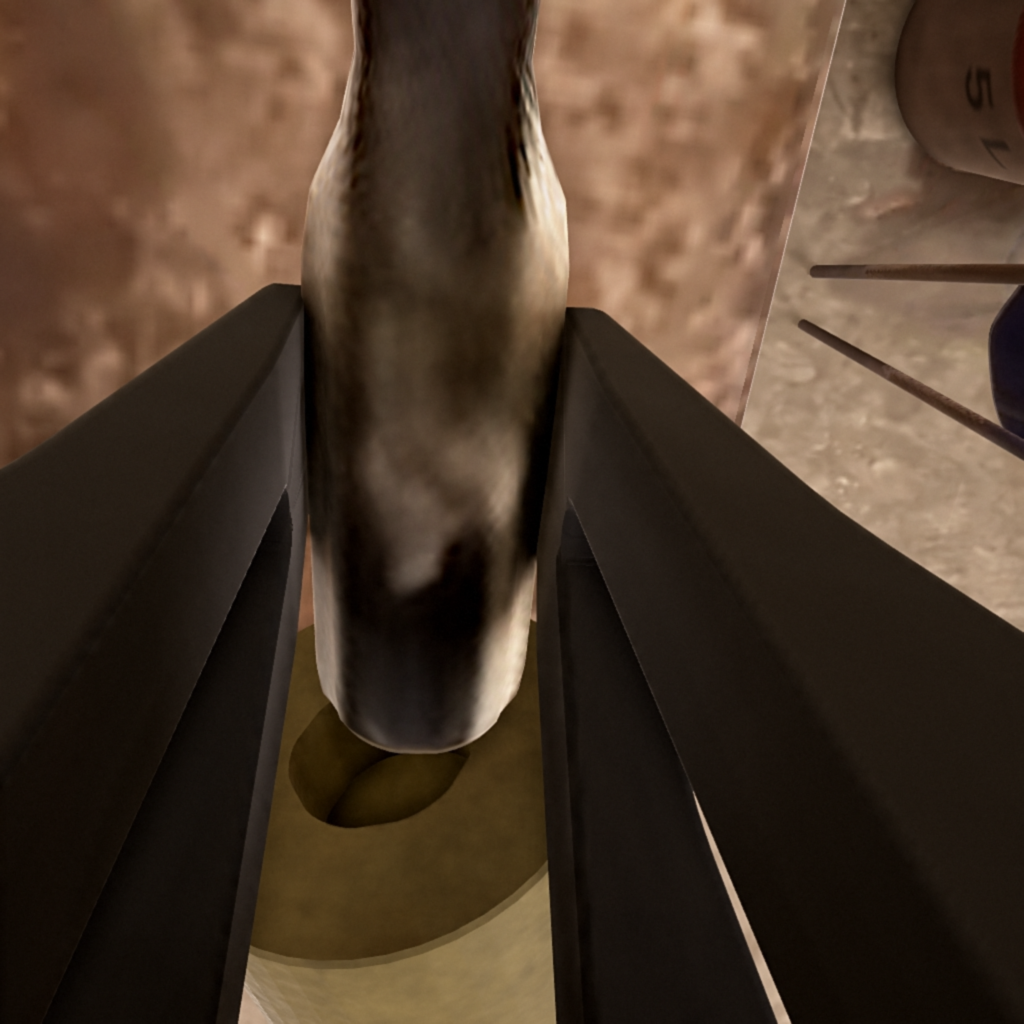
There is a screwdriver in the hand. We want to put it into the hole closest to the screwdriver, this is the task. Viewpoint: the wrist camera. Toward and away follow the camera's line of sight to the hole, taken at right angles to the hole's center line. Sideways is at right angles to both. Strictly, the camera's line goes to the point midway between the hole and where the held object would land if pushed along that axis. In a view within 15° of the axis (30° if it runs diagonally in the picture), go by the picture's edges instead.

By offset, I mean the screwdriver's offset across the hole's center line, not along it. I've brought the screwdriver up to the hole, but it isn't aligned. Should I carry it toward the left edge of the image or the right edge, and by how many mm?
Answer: The left edge, 5 mm

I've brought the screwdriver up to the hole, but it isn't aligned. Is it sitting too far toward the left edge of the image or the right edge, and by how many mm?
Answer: The right edge, 5 mm

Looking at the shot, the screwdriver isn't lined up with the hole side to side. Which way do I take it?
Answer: Left

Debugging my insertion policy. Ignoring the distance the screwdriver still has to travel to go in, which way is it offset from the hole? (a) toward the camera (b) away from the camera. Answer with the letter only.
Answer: a

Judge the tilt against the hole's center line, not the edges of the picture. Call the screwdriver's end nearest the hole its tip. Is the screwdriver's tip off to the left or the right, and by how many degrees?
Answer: The left, 13.9°

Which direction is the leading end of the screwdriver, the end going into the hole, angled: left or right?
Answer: left
